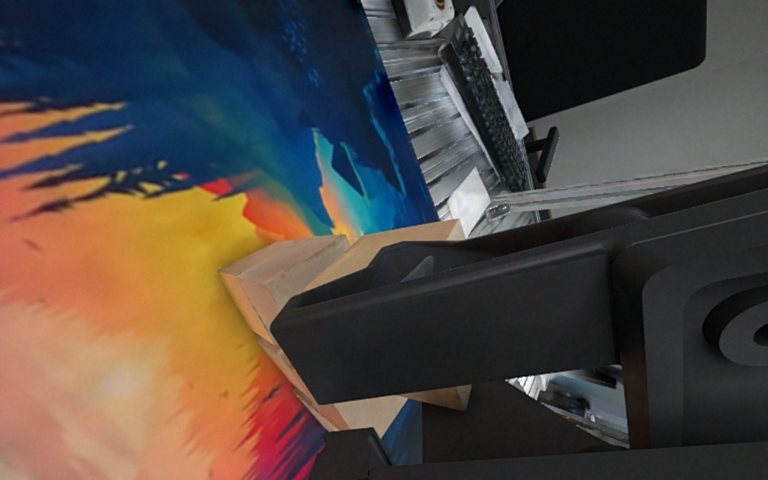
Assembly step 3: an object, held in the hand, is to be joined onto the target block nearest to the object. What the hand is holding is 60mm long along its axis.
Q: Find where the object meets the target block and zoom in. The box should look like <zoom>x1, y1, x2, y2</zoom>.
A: <zoom>200, 150, 440, 390</zoom>
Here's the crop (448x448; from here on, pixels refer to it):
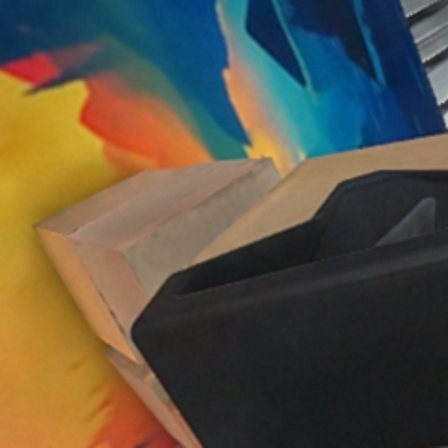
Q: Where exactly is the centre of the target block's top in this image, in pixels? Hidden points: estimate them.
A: (246, 278)
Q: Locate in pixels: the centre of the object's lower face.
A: (293, 287)
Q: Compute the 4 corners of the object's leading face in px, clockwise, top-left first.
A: (182, 268), (304, 158), (366, 300), (280, 439)
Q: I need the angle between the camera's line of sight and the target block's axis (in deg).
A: 33°
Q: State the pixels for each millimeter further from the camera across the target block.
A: 2.6
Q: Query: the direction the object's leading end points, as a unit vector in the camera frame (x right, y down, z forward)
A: [-0.82, 0.13, 0.56]
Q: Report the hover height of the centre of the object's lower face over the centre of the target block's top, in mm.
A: 22 mm
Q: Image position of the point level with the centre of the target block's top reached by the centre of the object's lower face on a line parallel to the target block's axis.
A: (252, 277)
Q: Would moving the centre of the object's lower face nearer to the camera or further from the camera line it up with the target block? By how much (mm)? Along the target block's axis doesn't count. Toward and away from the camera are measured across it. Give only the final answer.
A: nearer, 2 mm
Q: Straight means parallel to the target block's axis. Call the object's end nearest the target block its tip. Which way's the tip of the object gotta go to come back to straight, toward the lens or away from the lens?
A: Away
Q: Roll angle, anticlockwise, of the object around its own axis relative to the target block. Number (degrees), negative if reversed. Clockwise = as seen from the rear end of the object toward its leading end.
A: +1
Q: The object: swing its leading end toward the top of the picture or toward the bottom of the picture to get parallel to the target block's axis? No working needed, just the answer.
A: up
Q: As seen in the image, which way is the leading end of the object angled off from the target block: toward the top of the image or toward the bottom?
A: bottom
